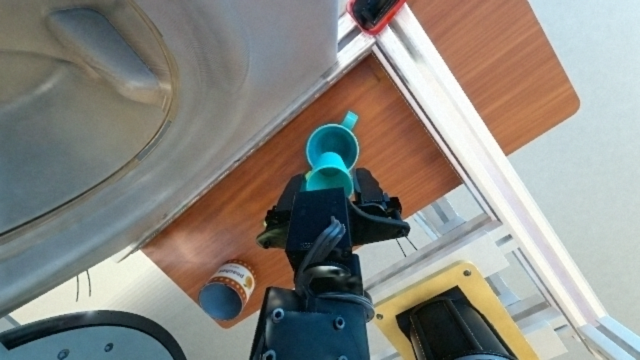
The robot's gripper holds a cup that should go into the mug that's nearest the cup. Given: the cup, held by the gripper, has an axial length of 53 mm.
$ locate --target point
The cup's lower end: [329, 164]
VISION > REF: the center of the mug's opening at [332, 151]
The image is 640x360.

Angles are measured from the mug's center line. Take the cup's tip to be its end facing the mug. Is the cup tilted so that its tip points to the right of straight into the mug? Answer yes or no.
no
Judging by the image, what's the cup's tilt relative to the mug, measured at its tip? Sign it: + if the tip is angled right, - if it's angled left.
-2.2°
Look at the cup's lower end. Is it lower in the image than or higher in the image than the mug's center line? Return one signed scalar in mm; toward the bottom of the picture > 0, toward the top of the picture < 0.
14.2
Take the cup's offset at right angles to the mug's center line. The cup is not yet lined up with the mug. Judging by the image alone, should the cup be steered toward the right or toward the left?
Toward the right
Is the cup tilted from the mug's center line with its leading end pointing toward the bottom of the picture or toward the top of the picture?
Up
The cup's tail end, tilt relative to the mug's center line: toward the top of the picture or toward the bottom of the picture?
Down
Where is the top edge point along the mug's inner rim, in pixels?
[332, 125]
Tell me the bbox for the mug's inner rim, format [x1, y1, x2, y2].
[307, 126, 356, 175]
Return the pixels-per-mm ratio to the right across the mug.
0.9
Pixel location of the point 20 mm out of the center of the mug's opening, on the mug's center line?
[331, 153]
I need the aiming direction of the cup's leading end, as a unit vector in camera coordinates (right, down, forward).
[0.04, -0.44, 0.90]
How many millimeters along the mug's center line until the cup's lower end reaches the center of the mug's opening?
Unclear from nearly end-on: probably 0 to 9 mm. A side view would help.
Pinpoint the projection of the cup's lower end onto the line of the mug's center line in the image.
[331, 151]
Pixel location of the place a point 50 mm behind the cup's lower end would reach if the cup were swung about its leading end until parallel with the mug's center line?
[327, 174]
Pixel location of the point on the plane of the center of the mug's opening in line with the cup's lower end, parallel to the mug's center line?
[329, 163]
